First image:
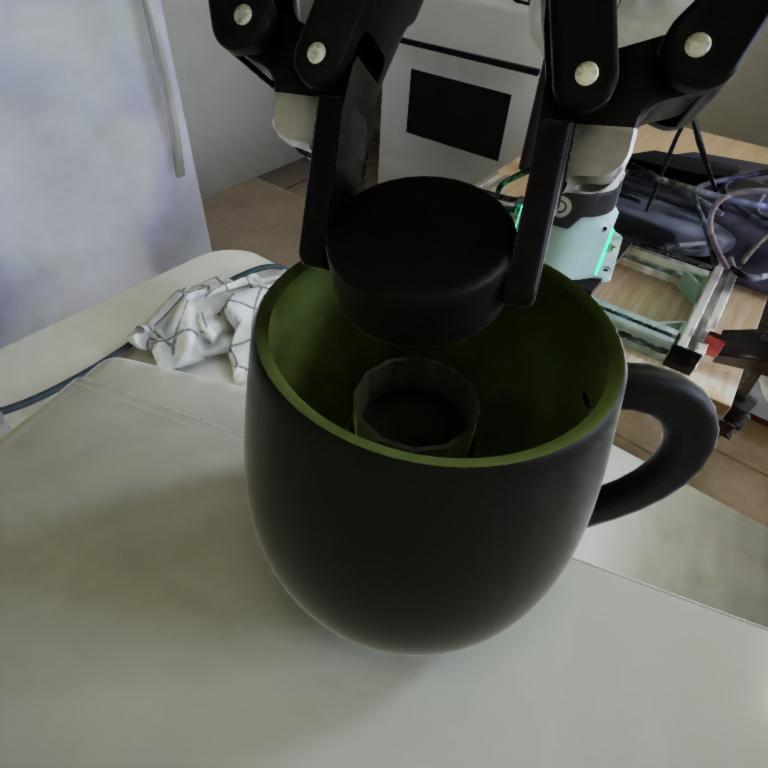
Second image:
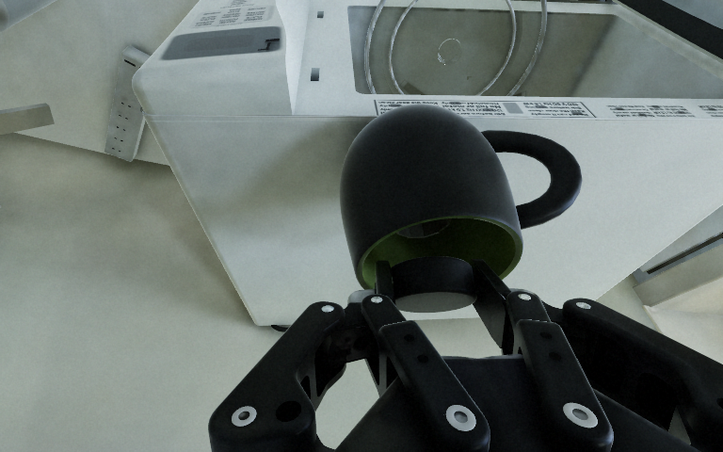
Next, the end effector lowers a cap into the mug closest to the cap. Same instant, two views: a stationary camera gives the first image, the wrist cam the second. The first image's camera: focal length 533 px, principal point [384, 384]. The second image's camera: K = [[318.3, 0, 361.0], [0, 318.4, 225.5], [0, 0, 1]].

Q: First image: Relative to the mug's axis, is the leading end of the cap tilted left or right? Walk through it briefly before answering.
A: Leading end at [420, 284]
10 mm back along its center line: [420, 253]
If it were straight, that would be at [425, 248]
The difference has a component of 3.9 px left
At about 4.26 px/mm, that's 3.9 / 4.26 = 0.9 mm
Its back end leans asin(0.9 / 10) = 5° that way, so its leading end points right
Final answer: right
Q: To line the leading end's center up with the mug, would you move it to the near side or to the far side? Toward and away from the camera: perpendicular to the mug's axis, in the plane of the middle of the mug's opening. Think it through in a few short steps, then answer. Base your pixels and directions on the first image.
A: The first image: leading end at [420, 284], mug at [437, 322]
The second image: leading end at [428, 270], mug at [437, 268]
Let g be the gap along the axis, d the offset away from the first image's camera, and s the offset to the right in the first image
s ≈ -5.4 mm
In the first image it looks 8.6 mm out along the axis: 0.8 g + 0.6 d + 0.02 s = 8.6
In the second image it looks 0.1 mm out along the axis: 0.87 g - 0.5 d + 0.05 s = 0.1
Solving: g = 5.0 mm, d = 7.9 mm
Final answer: near side
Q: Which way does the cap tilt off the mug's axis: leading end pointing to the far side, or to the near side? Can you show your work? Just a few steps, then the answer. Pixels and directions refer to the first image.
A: If it were straight, the cap would be seen about 57° from end-on
It's seen about 46° from end-on
Its back end leans 57 - 46 = 11° to the near side, so its leading end points to the far side
Final answer: far side
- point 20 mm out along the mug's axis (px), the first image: [449, 249]
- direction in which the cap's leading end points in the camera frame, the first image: [0.06, 0.58, 0.81]
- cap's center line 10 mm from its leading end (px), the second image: [430, 289]
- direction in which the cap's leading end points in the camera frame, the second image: [0.00, -0.88, 0.47]
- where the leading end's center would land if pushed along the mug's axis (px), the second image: [426, 262]
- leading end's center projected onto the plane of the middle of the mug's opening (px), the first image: [418, 300]
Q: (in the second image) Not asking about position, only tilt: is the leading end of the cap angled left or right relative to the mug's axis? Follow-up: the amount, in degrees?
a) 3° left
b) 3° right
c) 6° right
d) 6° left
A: c
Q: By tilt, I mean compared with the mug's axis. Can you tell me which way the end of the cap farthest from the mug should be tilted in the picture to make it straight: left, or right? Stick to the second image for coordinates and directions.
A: Right
